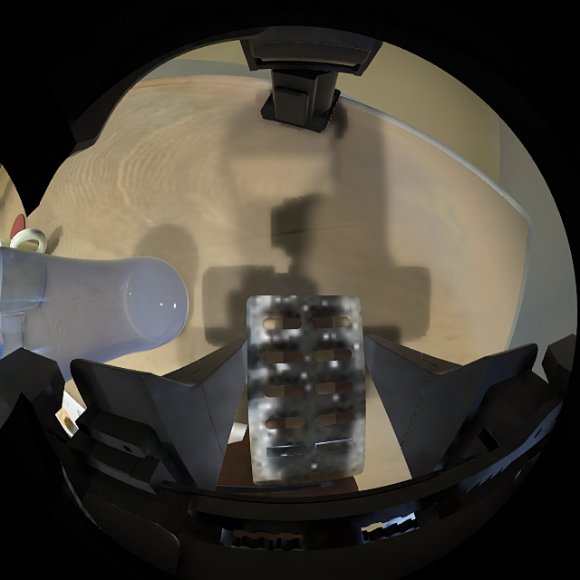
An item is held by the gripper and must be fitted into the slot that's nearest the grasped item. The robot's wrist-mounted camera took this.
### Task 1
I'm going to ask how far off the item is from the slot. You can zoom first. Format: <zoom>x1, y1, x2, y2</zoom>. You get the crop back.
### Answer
<zoom>120, 240, 460, 580</zoom>
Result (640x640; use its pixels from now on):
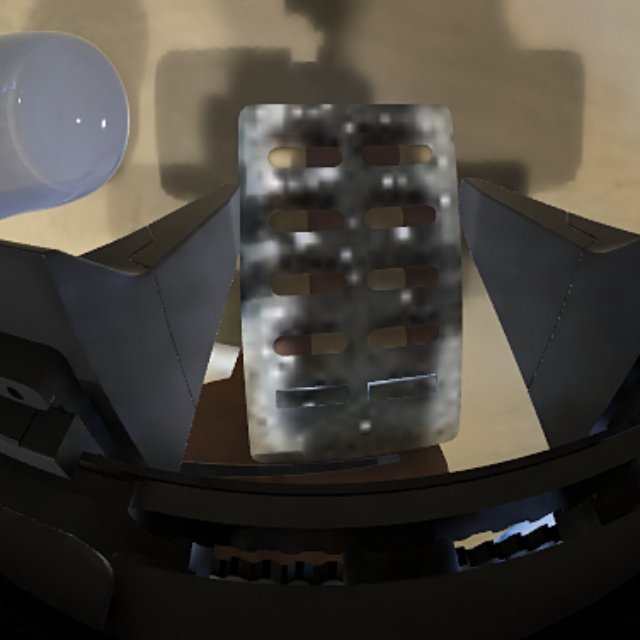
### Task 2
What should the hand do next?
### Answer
Tilt the item's rear end 18 degrees toward the viewer, pivoting on its leading end. Shift the item 25 mm to the left and 3 mm toward the viewer. Then guide it straight in.
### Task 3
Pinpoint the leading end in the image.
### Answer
[358, 456]
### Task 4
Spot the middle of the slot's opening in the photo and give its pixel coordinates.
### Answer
[269, 472]
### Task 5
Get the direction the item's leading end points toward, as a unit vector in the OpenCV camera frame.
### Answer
[0.03, 0.96, -0.27]
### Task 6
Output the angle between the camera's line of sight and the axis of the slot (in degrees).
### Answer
37 degrees
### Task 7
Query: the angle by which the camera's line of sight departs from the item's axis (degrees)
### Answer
57 degrees
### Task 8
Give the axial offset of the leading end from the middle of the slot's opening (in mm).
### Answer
2 mm
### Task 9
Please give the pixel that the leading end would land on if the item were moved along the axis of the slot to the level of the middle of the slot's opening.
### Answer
[358, 460]
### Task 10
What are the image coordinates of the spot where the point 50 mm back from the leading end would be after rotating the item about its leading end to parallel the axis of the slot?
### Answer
[359, 320]
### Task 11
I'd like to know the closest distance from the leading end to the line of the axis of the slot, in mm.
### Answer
25 mm
